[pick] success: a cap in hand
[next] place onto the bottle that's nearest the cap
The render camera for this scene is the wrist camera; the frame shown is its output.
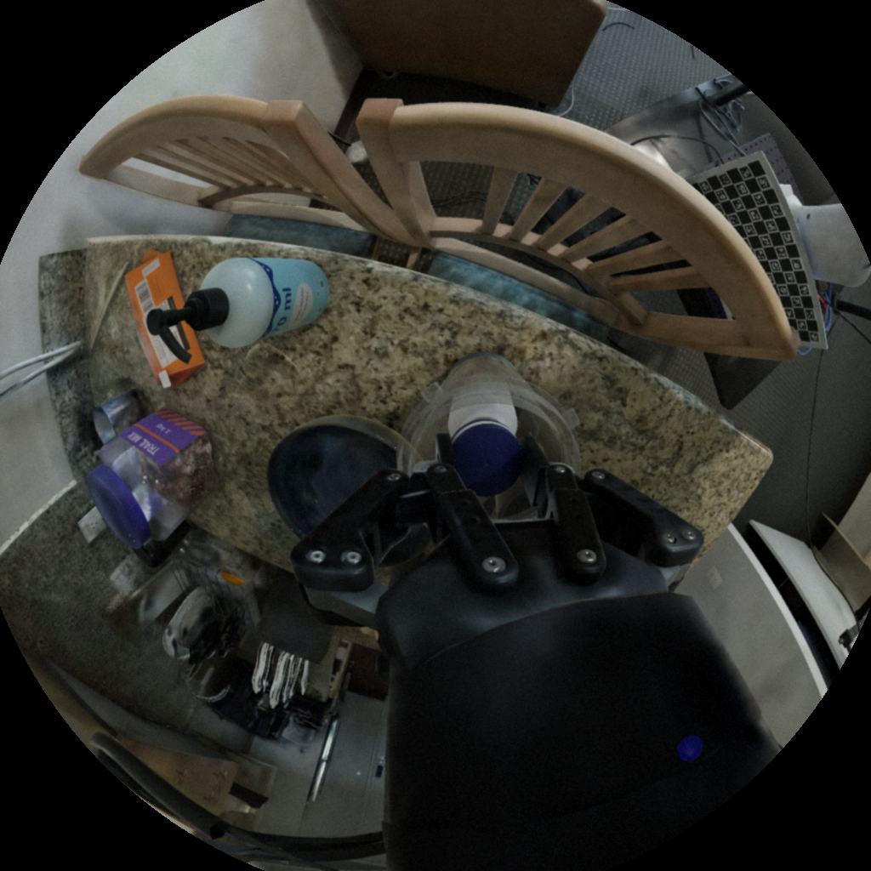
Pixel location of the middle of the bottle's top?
(483, 438)

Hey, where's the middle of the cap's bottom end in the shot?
(483, 454)

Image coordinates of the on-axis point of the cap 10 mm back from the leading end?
(486, 460)

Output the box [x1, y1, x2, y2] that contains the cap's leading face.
[446, 418, 518, 487]

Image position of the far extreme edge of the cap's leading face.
(485, 487)

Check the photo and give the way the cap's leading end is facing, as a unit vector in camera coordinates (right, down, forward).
[-0.01, -0.29, 0.96]

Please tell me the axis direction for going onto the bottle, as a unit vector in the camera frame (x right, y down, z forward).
[0.11, -0.45, 0.89]

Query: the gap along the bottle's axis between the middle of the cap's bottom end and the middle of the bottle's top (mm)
36.1

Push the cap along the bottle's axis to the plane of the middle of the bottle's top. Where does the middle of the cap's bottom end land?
(482, 426)

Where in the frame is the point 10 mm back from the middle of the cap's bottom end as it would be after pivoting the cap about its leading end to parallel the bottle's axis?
(483, 463)

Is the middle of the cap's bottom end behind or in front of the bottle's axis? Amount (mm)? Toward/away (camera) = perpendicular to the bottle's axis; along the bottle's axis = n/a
8.8 mm in front

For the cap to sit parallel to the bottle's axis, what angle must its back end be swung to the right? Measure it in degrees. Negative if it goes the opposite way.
-8

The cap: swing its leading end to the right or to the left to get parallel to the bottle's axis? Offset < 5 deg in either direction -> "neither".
Right

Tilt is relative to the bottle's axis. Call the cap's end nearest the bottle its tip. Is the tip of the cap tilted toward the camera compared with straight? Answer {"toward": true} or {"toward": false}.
{"toward": false}
